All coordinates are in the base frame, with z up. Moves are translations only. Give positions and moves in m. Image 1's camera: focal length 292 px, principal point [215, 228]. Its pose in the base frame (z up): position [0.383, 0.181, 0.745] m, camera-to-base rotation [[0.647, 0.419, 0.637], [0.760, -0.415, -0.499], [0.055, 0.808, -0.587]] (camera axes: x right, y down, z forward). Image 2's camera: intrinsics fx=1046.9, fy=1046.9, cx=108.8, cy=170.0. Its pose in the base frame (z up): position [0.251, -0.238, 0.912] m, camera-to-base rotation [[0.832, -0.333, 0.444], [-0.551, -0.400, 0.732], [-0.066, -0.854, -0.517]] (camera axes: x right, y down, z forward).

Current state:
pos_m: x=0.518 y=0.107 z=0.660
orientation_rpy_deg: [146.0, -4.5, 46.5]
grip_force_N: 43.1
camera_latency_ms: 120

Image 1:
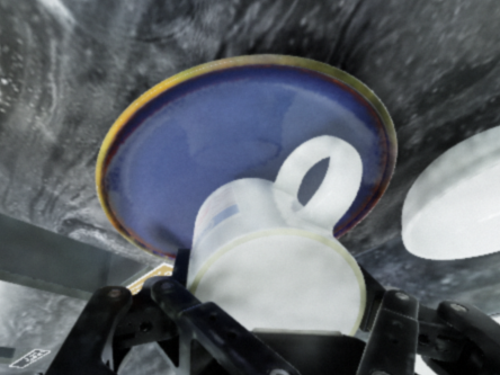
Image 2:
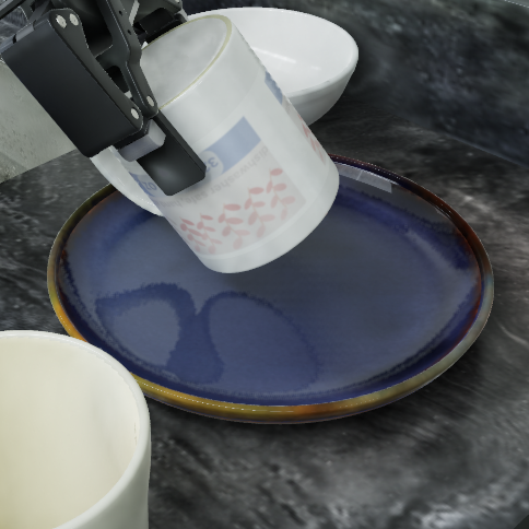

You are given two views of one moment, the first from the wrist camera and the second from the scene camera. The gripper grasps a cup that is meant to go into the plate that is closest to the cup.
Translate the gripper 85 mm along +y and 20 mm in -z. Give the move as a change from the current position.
x=0.000 y=0.085 z=-0.020
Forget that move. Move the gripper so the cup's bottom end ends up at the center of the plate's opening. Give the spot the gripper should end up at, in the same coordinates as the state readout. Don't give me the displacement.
x=0.516 y=0.107 z=0.635
